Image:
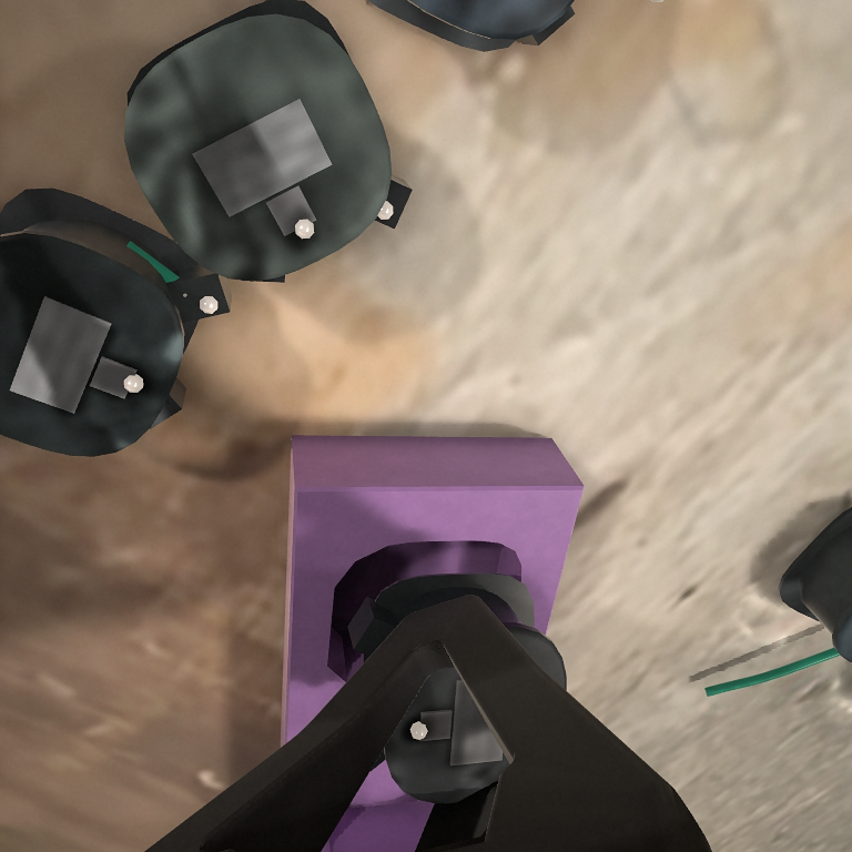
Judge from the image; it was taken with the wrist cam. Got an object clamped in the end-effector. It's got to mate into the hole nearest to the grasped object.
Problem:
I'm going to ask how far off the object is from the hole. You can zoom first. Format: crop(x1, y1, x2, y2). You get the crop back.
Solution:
crop(190, 390, 630, 830)
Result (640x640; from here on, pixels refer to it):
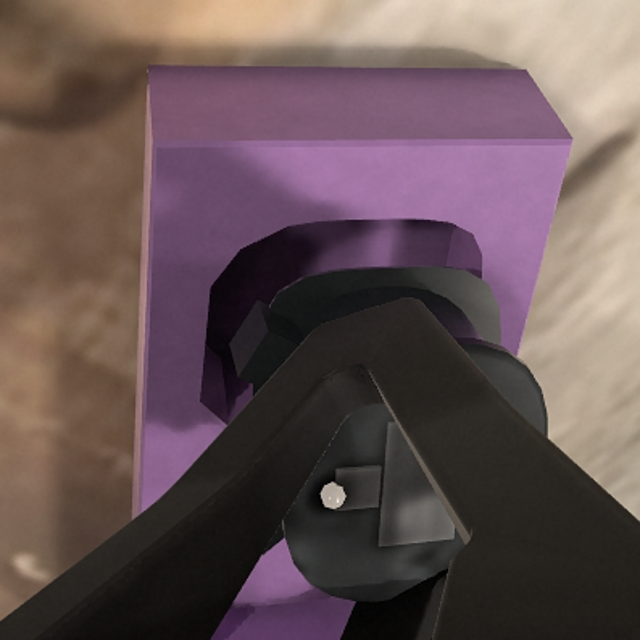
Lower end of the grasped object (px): [363, 387]
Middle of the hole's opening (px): [342, 326]
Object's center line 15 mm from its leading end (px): [393, 451]
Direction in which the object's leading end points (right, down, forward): [-0.23, -0.23, 0.95]
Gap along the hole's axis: 7.9 mm
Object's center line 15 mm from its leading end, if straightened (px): [387, 476]
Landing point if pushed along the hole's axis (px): [351, 345]
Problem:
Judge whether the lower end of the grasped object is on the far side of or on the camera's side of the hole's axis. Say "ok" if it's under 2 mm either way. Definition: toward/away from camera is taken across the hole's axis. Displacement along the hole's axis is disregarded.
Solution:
Far side
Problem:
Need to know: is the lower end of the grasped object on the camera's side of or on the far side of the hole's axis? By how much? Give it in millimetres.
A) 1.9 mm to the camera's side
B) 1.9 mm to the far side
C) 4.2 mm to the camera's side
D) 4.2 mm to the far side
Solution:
D
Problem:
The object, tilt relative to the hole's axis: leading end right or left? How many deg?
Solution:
6° left
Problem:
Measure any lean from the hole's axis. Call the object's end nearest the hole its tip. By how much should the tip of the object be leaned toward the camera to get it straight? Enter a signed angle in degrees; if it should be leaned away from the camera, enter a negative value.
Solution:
14°
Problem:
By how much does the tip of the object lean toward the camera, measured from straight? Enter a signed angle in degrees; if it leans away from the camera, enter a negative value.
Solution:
-14°
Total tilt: 15°
